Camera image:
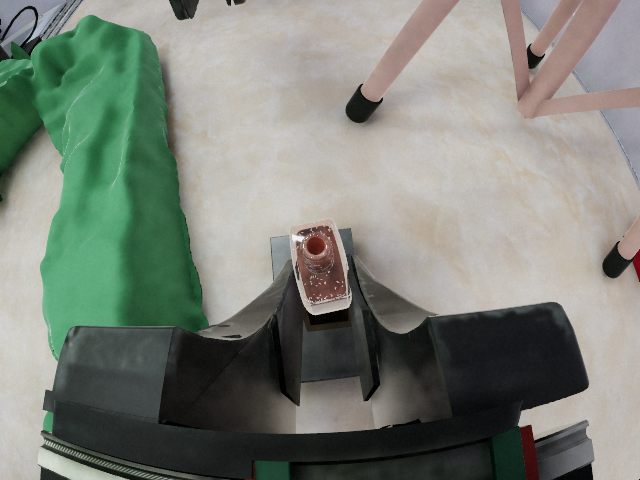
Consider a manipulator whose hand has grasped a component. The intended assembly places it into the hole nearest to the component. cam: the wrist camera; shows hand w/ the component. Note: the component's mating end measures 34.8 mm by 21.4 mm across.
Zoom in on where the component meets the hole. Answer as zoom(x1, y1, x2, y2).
zoom(230, 210, 380, 360)
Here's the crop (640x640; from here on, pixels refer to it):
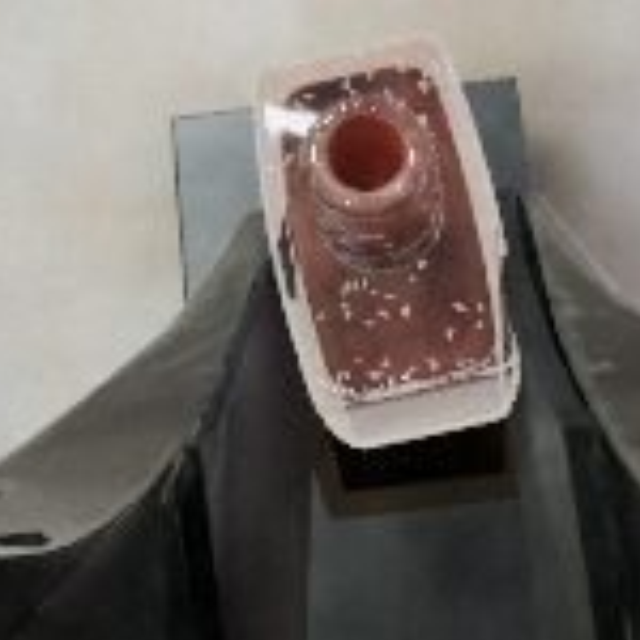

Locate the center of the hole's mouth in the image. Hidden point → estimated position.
(407, 329)

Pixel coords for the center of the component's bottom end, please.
(402, 298)

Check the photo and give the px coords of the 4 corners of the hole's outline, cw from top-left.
(294, 194), (484, 171), (526, 469), (326, 494)

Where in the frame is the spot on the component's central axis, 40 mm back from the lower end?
(370, 172)

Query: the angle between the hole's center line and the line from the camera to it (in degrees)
11°

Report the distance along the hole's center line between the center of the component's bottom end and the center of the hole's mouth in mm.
Unclear from nearly end-on: about 0 to 13 mm. A side view would help.

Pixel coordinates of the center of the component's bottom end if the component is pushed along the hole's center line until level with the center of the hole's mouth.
(402, 314)

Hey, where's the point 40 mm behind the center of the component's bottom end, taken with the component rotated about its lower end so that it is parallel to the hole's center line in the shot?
(396, 196)

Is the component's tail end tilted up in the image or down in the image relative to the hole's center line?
up

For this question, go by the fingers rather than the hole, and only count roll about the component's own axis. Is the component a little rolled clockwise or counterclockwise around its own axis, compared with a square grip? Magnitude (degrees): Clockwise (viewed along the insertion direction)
counterclockwise, 8°

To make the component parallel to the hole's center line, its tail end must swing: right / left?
right

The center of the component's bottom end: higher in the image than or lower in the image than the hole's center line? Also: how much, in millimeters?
higher, 2 mm

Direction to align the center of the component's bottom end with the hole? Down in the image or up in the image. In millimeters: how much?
down, 2 mm

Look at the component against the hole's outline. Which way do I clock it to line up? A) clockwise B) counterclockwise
A
